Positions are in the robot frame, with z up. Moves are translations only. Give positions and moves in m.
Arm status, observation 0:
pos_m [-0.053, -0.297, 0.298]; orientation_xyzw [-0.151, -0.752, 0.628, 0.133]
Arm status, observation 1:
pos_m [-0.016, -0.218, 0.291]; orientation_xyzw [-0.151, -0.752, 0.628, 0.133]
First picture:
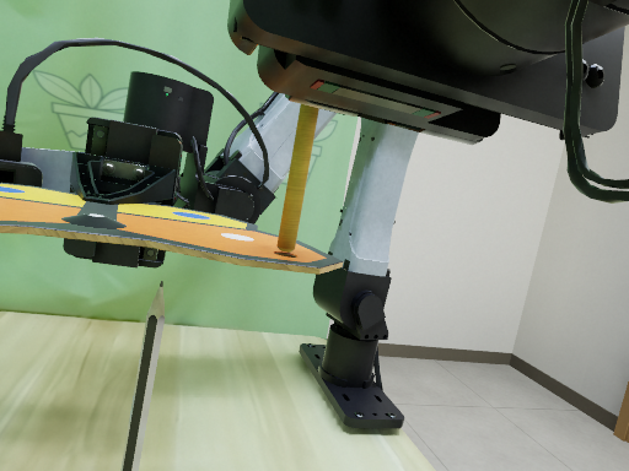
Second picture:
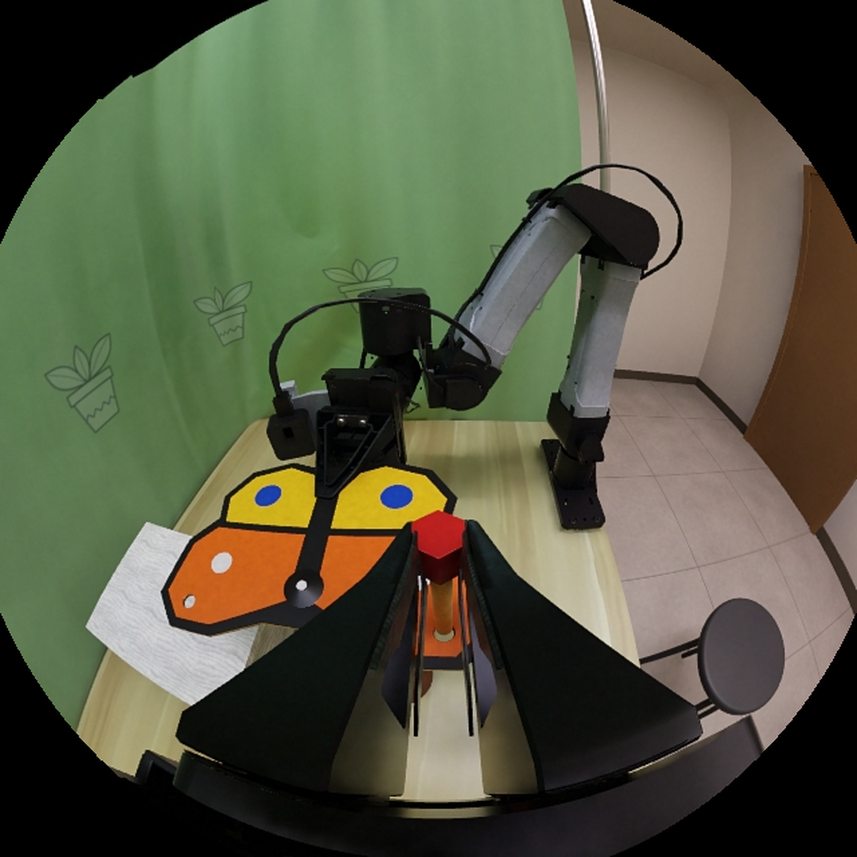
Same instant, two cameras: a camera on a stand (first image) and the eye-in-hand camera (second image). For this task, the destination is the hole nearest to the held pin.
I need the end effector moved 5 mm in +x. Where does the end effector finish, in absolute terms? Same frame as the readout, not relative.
[-0.011, -0.218, 0.291]
